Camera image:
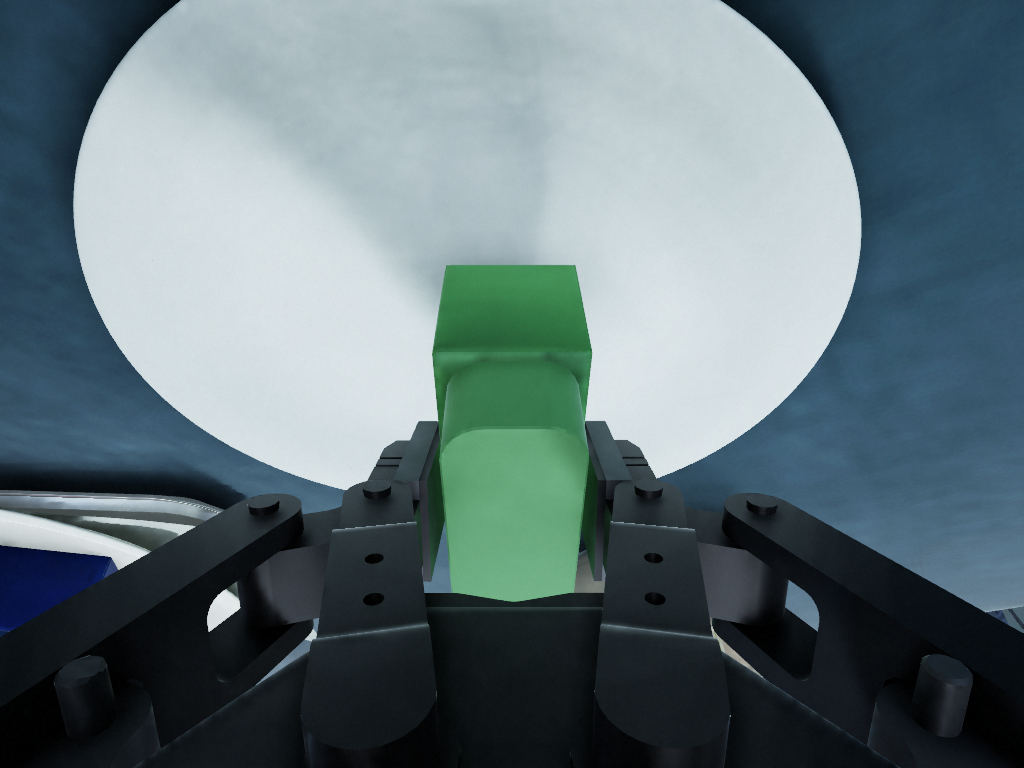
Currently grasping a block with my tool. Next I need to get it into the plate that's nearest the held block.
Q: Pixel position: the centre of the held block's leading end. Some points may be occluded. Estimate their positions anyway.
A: x=510, y=368
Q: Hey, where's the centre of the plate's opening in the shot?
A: x=470, y=341
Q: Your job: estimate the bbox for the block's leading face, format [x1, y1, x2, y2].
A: [443, 262, 577, 452]
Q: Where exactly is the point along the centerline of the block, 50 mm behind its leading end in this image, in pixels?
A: x=513, y=509
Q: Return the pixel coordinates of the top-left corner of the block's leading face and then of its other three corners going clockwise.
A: x=443, y=262, x=577, y=262, x=563, y=452, x=456, y=452
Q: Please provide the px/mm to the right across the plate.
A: 3.4
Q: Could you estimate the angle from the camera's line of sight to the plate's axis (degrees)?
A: 48 deg
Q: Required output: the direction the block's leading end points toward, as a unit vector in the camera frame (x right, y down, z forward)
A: [-0.01, -0.62, 0.78]
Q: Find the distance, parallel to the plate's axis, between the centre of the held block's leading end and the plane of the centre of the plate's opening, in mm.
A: 12.7 mm
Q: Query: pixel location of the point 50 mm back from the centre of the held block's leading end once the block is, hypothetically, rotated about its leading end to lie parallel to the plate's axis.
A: x=509, y=539
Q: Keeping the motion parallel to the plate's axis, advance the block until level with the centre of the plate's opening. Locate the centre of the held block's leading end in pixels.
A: x=510, y=334
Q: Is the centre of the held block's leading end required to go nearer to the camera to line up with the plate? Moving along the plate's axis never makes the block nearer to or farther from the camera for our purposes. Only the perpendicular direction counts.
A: no
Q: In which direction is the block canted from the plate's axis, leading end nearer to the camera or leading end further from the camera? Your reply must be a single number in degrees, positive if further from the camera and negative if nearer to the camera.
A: 14
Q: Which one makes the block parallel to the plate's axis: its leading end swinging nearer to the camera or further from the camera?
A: nearer
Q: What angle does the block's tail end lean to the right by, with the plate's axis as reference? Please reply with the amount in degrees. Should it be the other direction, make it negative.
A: 0
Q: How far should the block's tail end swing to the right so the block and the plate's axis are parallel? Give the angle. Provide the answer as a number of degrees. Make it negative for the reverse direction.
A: 0
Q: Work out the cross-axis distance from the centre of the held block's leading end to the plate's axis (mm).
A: 11.9 mm
